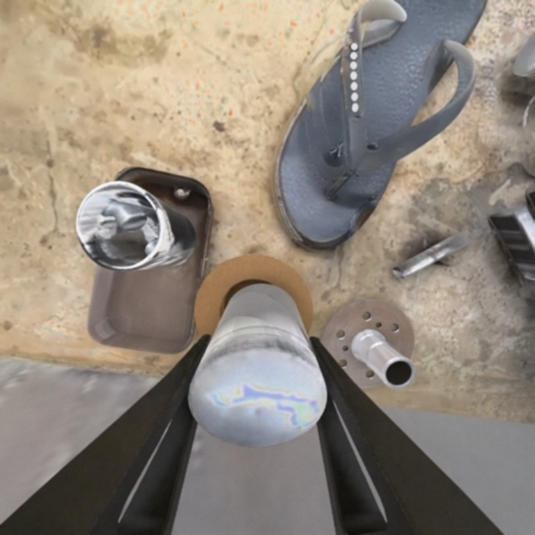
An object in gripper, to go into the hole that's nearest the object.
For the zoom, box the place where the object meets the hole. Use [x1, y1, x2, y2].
[160, 250, 400, 490]
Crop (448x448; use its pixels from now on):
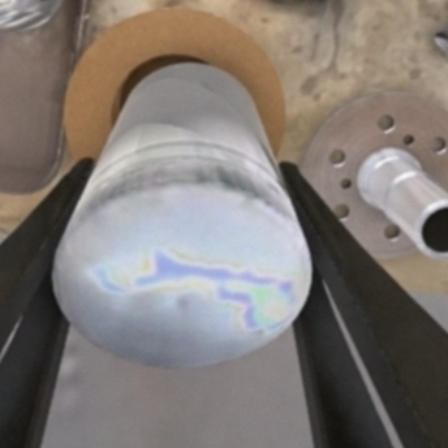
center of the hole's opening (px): (175, 119)
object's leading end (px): (190, 127)
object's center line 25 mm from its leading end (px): (189, 170)
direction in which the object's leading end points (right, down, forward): [-0.02, -0.30, 0.95]
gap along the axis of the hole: 0.0096 m
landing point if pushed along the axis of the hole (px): (190, 118)
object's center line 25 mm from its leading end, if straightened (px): (188, 158)
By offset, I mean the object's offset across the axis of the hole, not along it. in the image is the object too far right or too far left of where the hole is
too far right
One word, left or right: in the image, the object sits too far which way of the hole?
right
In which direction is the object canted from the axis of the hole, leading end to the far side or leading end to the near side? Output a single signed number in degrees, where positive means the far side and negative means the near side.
-11
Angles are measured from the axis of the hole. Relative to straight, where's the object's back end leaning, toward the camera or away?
It's leaning away from the camera.
